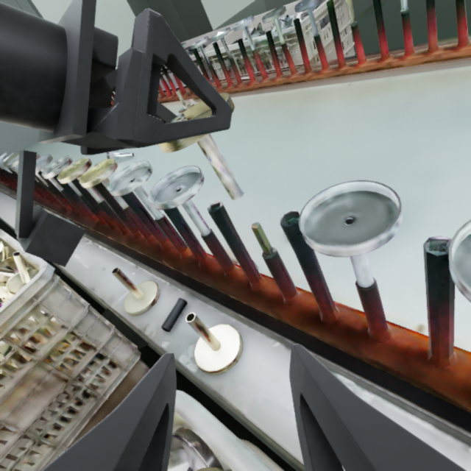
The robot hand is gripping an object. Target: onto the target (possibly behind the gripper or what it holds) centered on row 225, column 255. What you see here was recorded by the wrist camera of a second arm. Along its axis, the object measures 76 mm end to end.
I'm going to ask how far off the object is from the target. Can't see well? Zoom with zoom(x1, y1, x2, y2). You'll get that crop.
zoom(200, 160, 300, 260)
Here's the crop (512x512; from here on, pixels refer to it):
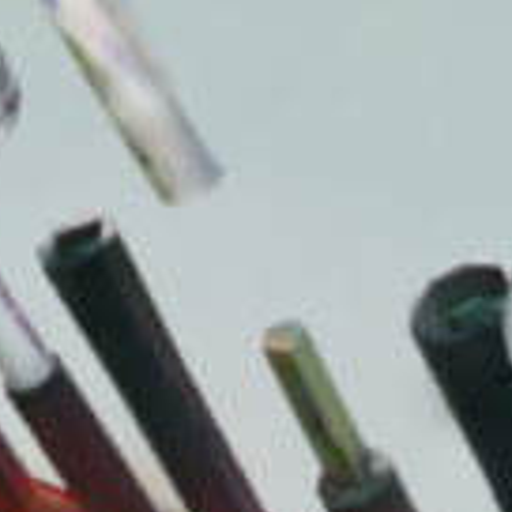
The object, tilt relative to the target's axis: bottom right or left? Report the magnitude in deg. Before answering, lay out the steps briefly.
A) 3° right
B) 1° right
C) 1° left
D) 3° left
Bottom at [192, 183]
30 mm back along its center line: [106, 39]
If it were straight, that would be at [117, 39]
The difference has a component of 10.0 px left
At about 6.26 px/mm, that's 10.0 / 6.26 = 1.6 mm
Its top leans asin(1.6 / 30) = 3° that way, so its bottom points right
Answer: A
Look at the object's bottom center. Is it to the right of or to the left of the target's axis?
left
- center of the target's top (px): [281, 334]
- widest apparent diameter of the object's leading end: 73 px
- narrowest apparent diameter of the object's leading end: 33 px
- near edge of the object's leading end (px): [199, 198]
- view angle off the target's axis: 53°
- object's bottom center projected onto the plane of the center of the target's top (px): [268, 329]
